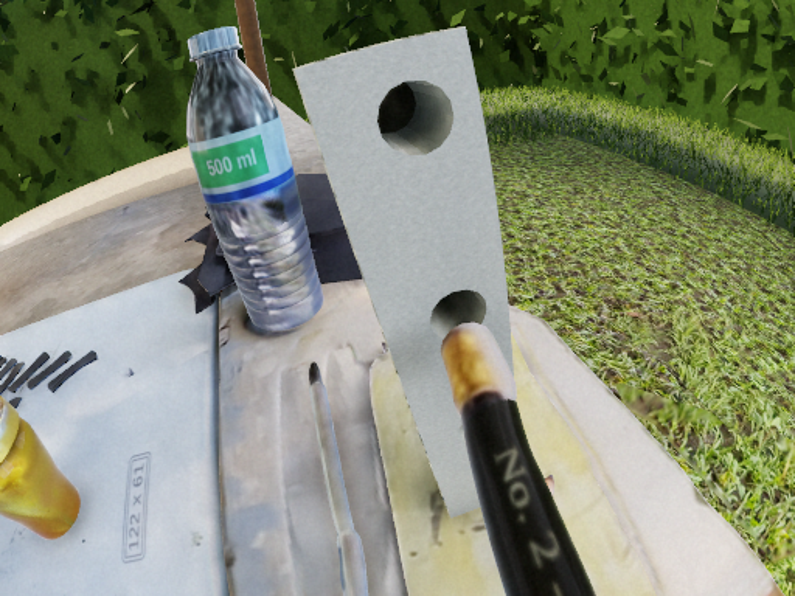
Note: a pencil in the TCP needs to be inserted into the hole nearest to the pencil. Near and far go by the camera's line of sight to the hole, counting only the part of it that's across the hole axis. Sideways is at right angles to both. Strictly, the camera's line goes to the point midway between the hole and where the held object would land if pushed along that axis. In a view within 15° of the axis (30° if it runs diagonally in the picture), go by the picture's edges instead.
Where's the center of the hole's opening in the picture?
x=458, y=315
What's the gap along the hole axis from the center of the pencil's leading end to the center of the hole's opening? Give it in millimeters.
9 mm
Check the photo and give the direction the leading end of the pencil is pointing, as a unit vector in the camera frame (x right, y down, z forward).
[-0.08, -0.42, 0.91]
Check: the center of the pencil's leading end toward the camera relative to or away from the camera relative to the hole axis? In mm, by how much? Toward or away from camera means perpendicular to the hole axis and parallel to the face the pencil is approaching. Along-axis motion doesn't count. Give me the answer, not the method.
0 mm
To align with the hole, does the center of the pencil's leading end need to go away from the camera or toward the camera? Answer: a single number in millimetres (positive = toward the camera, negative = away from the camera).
0
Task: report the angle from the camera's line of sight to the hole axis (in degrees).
42
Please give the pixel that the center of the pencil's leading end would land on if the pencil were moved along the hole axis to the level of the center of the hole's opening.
x=451, y=320
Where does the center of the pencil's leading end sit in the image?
x=466, y=345
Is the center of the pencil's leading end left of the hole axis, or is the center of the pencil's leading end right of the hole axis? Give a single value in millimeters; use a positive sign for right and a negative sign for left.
-2
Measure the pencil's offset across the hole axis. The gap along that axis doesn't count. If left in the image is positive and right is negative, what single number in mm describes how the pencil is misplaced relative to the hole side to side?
+2 mm
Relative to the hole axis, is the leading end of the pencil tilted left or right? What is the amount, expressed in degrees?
4° right
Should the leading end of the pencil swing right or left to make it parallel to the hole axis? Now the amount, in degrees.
4° left
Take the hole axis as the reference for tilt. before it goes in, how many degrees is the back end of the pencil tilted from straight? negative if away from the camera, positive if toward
+12°
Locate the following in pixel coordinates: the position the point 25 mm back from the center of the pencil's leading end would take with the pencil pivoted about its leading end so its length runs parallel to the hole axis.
x=517, y=433
